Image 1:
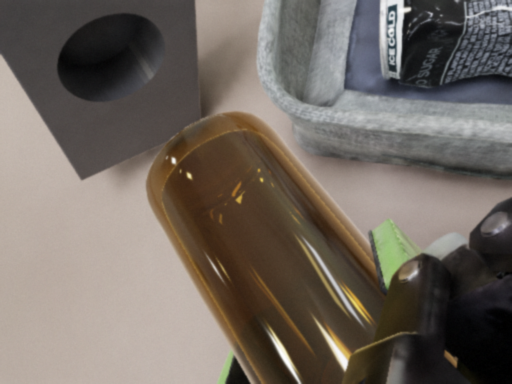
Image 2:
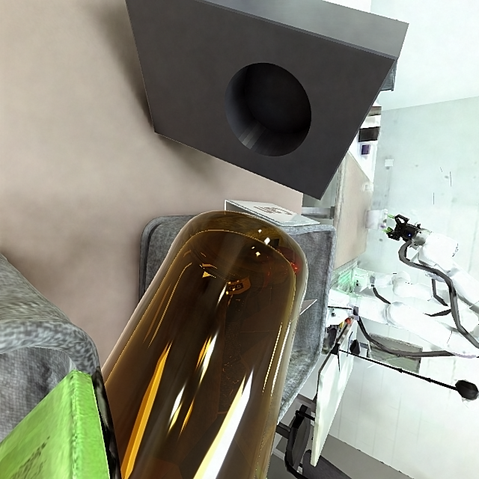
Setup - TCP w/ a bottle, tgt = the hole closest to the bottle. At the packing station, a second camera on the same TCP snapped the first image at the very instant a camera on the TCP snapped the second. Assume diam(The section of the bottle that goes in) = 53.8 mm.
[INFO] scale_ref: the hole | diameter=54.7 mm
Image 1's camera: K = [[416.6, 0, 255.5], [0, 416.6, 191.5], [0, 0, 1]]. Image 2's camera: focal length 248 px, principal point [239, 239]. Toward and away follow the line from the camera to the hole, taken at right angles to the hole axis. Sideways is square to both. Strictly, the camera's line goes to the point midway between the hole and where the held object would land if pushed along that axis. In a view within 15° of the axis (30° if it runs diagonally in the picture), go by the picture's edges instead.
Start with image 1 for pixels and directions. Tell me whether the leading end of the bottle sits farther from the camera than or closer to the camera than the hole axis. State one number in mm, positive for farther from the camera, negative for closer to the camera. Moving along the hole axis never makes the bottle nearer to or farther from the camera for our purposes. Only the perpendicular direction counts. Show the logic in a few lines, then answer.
Image 1: leading end at [205, 159], hole at [114, 61]
Image 2: leading end at [246, 247], hole at [265, 115]
Let g be the gap along the axis, d the offset away from image 1's camera, and s the offset to the right in image 1
s ≈ 10.7 mm
In image 1 it looks 44.0 mm out along the axis: 0.74 g + 0.68 d - 0.02 s = 44.0
In image 2 it looks 27.4 mm across the axis (right is positive): -0.78 d + 0.62 s = 27.4
Solving: g = 84.2 mm, d = -26.6 mm
Answer: -26.6
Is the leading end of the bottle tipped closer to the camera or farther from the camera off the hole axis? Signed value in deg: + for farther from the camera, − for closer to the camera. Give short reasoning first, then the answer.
If it were straight, the bottle would be seen about 64° from end-on
It's seen about 57° from end-on
Its tail end leans 64 - 57 = 7° closer to the camera, so its leading end points farther from the camera
Answer: 7
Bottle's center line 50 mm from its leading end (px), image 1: [282, 268]
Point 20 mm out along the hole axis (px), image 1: [132, 90]
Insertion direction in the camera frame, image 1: [-0.53, -0.79, 0.32]
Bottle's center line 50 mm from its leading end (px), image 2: [196, 377]
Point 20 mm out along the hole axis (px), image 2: [251, 133]
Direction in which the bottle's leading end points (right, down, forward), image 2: [0.33, -0.79, 0.52]
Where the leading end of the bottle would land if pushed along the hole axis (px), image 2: [307, 139]
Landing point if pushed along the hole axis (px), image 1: [111, 12]
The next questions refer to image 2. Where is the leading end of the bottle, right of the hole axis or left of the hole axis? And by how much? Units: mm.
Right, 28.3 mm
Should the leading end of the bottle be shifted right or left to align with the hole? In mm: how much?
Left, 28.3 mm
